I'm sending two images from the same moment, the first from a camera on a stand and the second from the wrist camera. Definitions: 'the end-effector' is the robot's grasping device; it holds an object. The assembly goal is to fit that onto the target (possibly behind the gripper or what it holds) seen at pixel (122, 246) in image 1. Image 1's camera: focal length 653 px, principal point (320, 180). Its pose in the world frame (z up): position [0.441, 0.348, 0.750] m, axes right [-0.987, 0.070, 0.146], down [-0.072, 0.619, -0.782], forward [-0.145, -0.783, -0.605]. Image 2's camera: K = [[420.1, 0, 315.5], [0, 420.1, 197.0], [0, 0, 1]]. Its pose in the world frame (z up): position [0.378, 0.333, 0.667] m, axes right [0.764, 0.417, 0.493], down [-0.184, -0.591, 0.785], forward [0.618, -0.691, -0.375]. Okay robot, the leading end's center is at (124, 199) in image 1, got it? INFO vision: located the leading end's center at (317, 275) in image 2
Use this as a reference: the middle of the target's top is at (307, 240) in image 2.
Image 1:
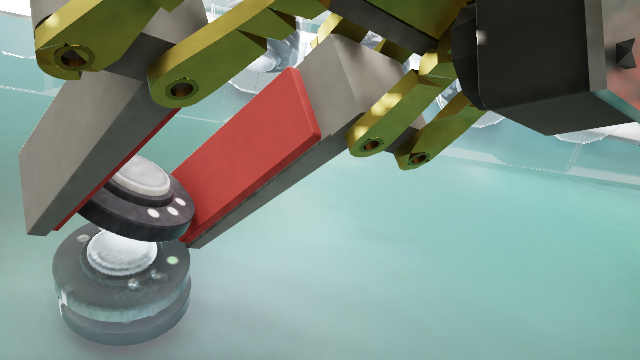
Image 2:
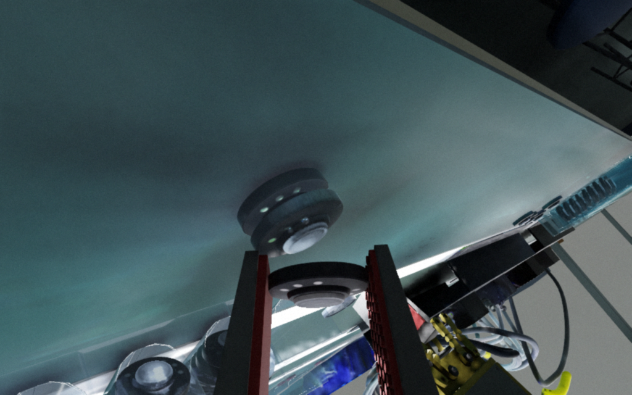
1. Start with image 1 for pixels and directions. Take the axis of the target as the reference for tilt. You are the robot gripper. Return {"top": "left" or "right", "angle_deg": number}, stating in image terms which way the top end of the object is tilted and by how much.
{"top": "right", "angle_deg": 24}

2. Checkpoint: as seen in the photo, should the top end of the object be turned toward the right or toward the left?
left

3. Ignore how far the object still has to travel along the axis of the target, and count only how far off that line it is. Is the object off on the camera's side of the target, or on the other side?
the other side

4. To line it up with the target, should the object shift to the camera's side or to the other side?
the camera's side

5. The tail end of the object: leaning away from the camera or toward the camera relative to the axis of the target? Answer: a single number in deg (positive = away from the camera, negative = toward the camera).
9
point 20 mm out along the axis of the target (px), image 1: (119, 188)
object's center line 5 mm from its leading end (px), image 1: (131, 184)
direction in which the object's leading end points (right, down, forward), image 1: [-0.49, 0.81, 0.32]
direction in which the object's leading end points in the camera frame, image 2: [-0.06, -0.90, 0.42]
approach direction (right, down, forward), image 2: [-0.49, -0.79, 0.37]
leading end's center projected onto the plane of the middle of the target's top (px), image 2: (301, 248)
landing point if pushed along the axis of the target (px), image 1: (125, 233)
